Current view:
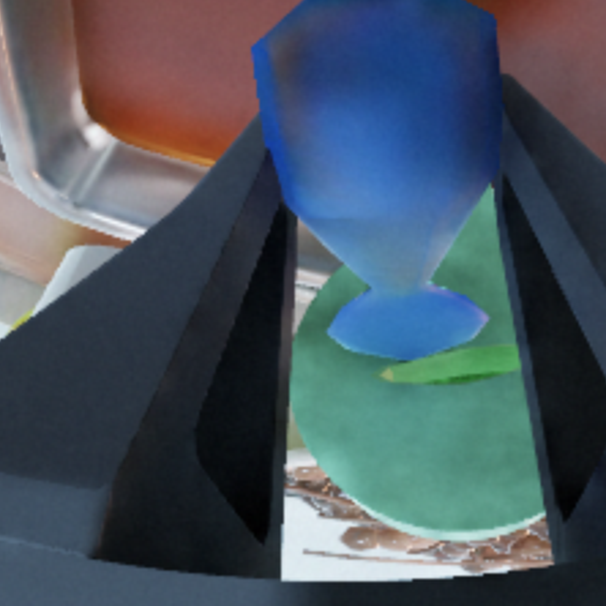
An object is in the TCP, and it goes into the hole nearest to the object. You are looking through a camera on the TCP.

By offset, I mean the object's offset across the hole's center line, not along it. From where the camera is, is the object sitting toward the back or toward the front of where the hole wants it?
back
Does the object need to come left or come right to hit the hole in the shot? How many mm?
Right, 11.8 mm
